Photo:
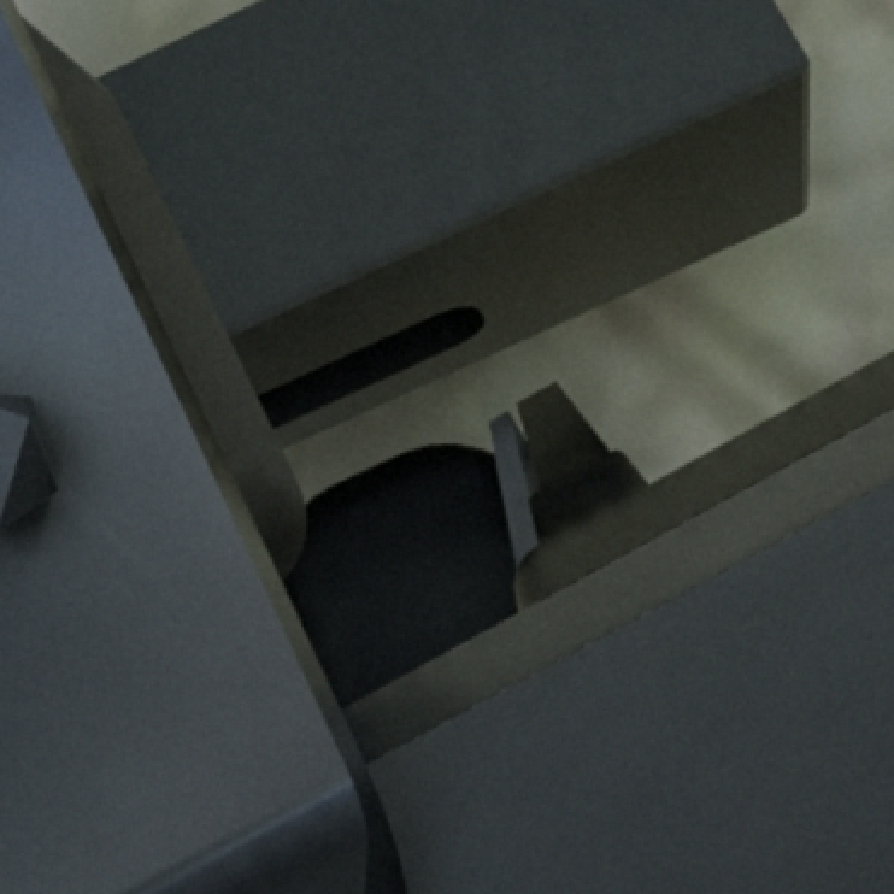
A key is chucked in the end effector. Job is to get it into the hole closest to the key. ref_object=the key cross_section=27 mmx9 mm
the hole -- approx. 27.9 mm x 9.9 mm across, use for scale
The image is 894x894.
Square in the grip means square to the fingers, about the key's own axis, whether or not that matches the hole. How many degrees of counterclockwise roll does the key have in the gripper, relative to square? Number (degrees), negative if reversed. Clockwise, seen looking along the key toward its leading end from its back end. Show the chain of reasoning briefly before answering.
Across its leading end, its midline runs from (290, 510) to (458, 434)
Square in the fingers, that would run from (293, 512) to (456, 431)
So it's rolled about 5° clockwise
Answer: -5
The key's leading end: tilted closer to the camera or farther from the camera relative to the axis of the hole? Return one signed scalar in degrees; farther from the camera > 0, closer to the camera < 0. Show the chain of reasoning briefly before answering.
Leading end at (374, 472)
10 mm back along its center line: (412, 568)
If it were straight, that would be at (412, 571)
The difference has a component of 2.2 px closer to the camera
At about 2.55 px/mm, that's 2.2 / 2.55 = 0.9 mm
Its back end leans asin(0.9 / 10) = 5° that way, so its leading end points farther from the camera
Answer: 5
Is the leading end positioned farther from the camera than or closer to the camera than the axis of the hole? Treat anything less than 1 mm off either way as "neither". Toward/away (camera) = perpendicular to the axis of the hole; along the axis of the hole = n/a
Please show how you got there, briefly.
Leading end at (374, 472), hole at (345, 376)
Gap along the axis ≈ 7.2 mm
Pushed straight in, it lands at (348, 404)
Its miss has a component of 27.4 px farther from the camera
Scale that way ≈ 3.61 px/mm
Offset = 27.4 / 3.61 = 7.6 mm
Answer: farther
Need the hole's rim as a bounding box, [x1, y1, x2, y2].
[205, 307, 485, 442]
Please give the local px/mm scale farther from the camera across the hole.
3.8
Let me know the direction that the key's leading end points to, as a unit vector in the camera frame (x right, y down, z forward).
[-0.35, -0.78, 0.52]
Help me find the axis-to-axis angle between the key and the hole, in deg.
5
